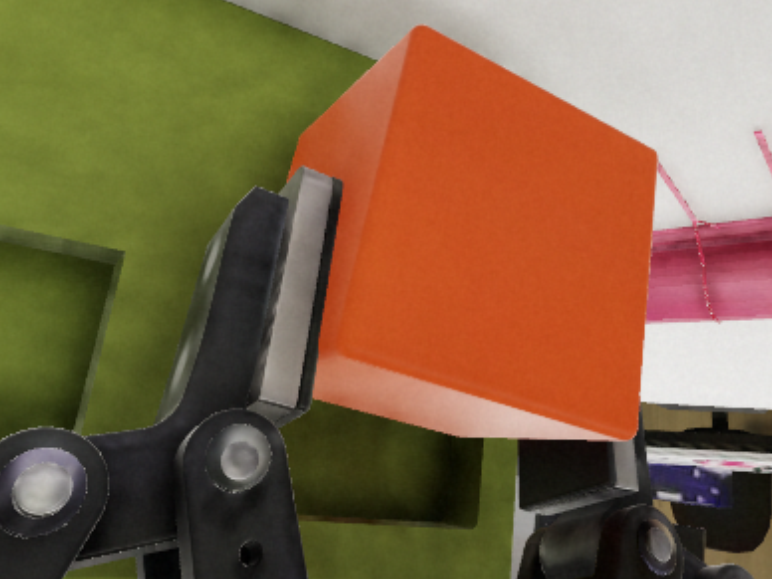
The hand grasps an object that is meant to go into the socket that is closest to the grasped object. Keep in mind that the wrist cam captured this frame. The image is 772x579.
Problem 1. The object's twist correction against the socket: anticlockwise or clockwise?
The twist correction is anticlockwise.

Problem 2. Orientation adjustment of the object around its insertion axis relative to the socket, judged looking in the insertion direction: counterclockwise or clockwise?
counterclockwise

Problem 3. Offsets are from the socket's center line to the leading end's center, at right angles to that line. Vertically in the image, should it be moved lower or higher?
Lower

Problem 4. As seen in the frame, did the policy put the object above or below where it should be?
Above

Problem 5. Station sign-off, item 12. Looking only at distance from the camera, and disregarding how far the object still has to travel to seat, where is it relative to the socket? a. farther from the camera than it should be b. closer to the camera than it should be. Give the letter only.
b

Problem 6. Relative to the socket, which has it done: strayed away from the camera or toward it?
toward

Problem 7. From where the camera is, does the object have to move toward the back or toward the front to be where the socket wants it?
back
